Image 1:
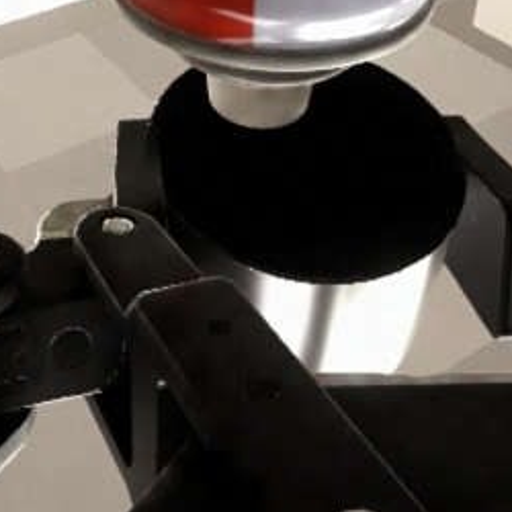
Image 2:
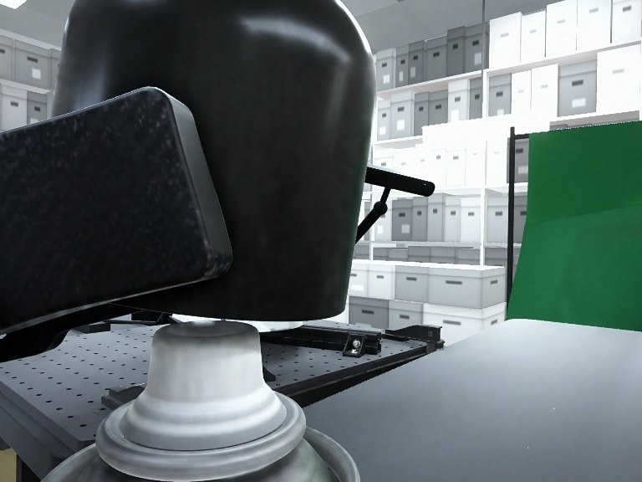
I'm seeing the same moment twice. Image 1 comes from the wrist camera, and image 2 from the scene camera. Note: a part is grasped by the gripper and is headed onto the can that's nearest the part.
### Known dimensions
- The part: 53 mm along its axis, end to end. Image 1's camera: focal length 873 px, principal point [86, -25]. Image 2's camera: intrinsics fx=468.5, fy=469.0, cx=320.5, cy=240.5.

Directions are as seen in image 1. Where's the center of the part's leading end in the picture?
[301, 145]
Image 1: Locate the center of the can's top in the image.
[258, 100]
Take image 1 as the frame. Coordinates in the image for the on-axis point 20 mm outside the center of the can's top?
[252, 189]
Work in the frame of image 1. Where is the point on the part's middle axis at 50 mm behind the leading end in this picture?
[275, 311]
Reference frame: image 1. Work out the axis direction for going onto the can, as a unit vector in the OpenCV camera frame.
[-0.04, -0.88, -0.48]
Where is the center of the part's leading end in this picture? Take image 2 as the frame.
[198, 284]
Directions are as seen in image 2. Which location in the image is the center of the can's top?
[207, 327]
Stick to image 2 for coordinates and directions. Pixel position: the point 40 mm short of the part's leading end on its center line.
[234, 60]
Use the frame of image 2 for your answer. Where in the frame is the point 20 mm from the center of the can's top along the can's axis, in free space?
[209, 204]
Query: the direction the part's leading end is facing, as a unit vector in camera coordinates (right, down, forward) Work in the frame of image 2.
[-0.16, 0.99, 0.02]
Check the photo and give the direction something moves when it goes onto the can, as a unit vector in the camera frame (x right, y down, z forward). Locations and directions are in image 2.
[-0.02, 1.00, 0.01]
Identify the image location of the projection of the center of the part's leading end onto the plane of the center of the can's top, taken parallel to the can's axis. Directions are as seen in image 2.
[198, 319]
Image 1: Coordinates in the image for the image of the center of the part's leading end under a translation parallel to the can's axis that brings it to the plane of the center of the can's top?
[304, 115]
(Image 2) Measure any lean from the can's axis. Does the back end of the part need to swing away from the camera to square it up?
Yes
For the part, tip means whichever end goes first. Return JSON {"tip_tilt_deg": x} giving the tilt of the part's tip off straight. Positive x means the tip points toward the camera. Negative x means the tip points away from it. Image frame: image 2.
{"tip_tilt_deg": -3}
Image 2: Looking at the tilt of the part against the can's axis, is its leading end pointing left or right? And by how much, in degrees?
left, 8°
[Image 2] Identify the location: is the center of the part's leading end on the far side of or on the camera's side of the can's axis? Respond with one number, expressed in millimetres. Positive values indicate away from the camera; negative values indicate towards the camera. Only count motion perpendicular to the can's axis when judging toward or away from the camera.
+8
